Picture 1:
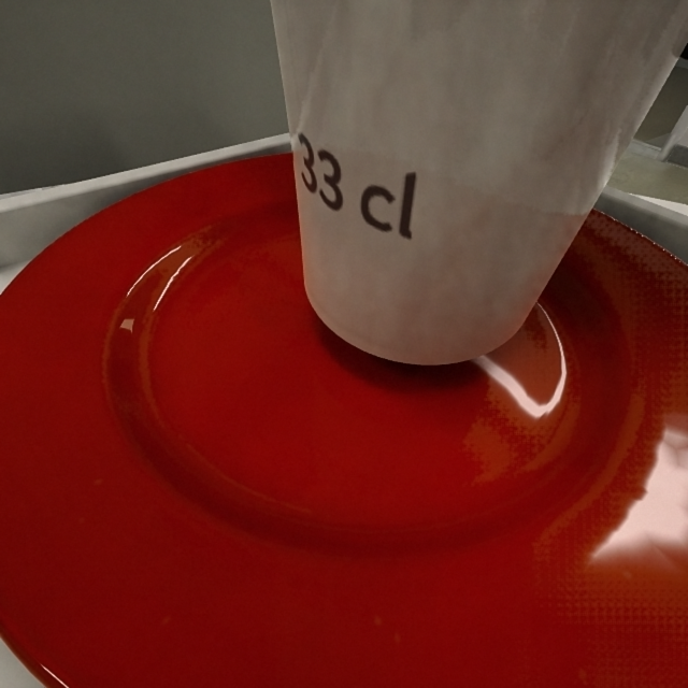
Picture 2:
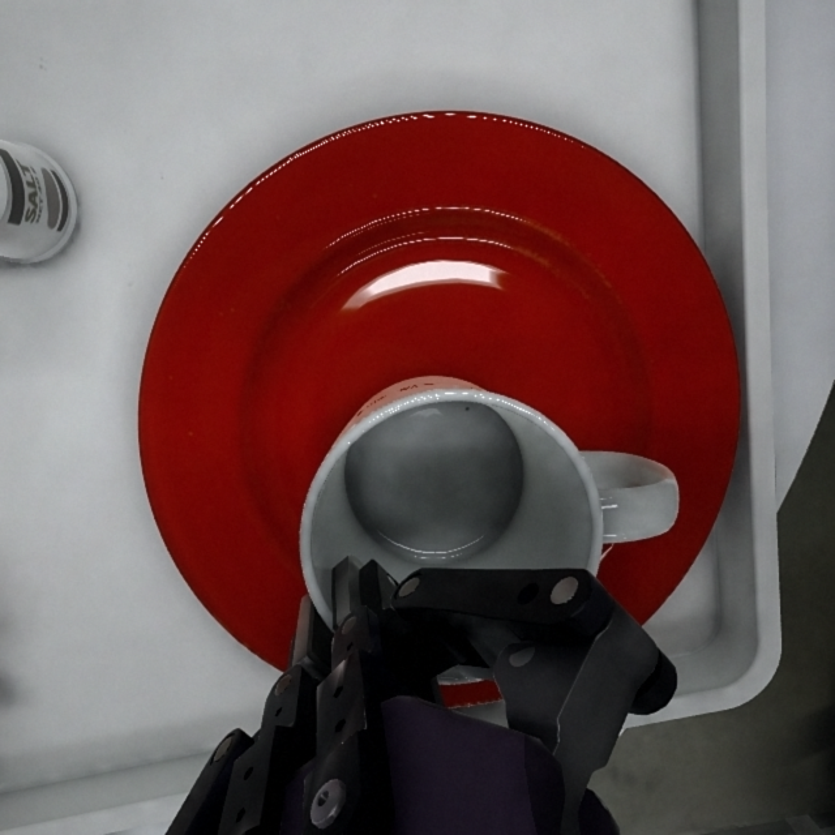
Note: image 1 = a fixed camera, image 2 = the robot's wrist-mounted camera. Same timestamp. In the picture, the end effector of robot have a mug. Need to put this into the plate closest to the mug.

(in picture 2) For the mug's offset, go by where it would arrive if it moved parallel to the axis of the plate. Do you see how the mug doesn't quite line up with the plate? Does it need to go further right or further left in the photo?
It needs to go further right.

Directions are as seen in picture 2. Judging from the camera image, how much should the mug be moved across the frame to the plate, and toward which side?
18 mm toward the right

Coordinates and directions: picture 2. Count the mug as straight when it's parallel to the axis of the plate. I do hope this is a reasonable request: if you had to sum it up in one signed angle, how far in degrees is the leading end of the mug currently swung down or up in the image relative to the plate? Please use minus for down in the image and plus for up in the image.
-5°

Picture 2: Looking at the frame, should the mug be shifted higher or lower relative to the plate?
Higher

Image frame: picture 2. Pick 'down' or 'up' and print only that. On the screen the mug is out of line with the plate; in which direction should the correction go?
up

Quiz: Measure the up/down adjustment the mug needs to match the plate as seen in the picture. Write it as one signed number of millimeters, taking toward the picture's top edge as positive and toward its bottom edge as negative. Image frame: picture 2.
+17 mm

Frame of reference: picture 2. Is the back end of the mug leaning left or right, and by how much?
Left, 5°

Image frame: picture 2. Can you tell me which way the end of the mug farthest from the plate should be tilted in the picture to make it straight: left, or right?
Right

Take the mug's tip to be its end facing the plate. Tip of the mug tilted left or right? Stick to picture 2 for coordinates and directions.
Right
